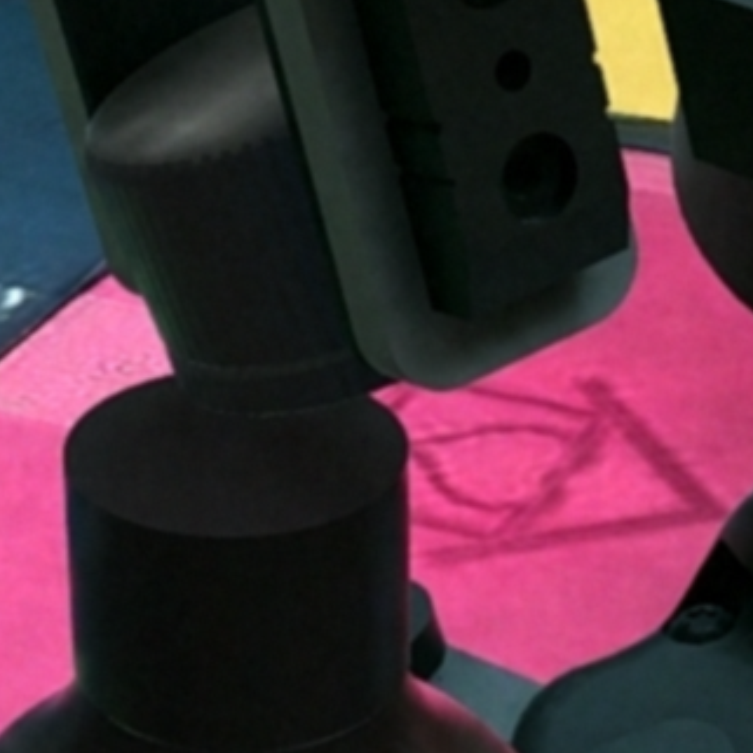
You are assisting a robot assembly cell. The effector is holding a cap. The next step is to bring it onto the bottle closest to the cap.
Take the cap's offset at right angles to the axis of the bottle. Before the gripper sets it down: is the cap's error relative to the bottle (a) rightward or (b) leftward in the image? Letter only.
a
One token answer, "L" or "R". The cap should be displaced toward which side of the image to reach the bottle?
L
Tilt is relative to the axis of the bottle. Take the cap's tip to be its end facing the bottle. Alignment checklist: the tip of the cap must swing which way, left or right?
left
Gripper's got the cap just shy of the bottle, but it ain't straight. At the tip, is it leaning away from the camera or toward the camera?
Toward
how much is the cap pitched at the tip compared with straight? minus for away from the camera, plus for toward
+4.1°
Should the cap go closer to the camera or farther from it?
Closer
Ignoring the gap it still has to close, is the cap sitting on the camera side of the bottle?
No
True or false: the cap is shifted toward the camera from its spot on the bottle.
False
